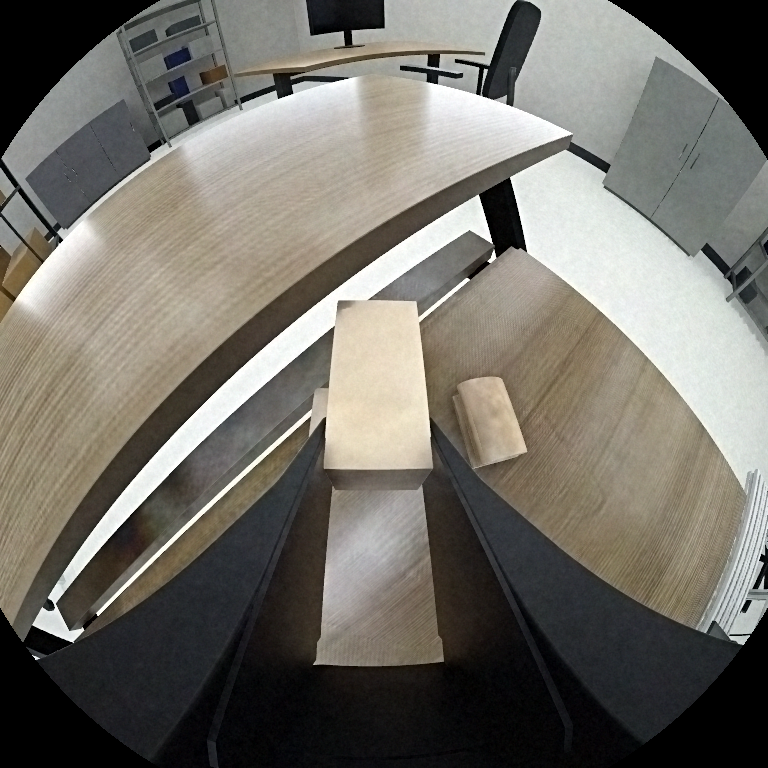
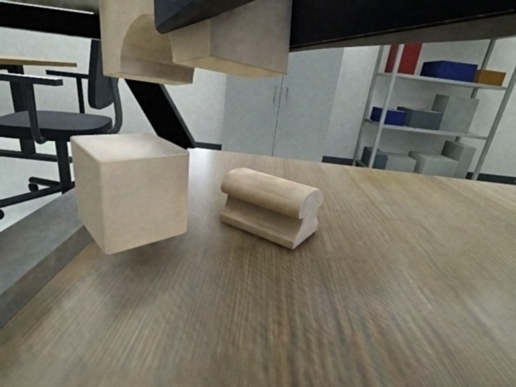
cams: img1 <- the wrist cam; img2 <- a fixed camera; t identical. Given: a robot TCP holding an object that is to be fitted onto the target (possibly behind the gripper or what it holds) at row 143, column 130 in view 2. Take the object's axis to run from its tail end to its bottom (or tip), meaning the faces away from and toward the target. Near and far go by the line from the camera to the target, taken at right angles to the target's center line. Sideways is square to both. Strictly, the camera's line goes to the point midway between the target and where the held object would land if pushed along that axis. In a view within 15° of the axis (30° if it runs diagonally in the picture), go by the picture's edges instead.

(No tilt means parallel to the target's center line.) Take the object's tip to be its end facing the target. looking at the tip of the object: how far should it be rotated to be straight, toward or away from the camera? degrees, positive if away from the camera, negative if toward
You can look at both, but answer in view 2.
+9°

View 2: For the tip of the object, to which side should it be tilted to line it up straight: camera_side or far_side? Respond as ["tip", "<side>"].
["tip", "far_side"]

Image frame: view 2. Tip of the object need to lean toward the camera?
No

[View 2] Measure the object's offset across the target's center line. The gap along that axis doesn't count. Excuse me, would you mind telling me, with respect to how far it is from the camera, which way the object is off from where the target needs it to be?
Too far from the camera

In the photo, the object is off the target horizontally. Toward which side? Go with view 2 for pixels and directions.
The right side
